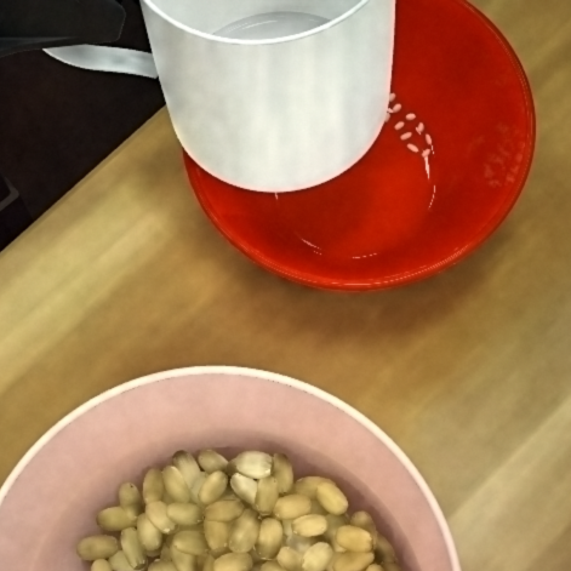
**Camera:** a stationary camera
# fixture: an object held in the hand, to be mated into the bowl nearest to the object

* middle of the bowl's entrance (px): [354, 122]
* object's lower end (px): [279, 103]
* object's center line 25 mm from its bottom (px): [274, 55]
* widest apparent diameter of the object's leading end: 211 px
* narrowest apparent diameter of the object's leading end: 175 px
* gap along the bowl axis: 7.5 mm
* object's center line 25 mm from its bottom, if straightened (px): [275, 62]
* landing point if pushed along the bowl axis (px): [280, 114]
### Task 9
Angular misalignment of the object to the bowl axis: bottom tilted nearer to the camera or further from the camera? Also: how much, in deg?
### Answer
6 deg nearer
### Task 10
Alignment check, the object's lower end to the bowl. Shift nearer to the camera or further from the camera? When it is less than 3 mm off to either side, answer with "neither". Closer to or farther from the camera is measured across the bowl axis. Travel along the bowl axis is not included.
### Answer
nearer
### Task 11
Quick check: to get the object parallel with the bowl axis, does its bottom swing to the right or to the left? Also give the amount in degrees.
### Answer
0 deg
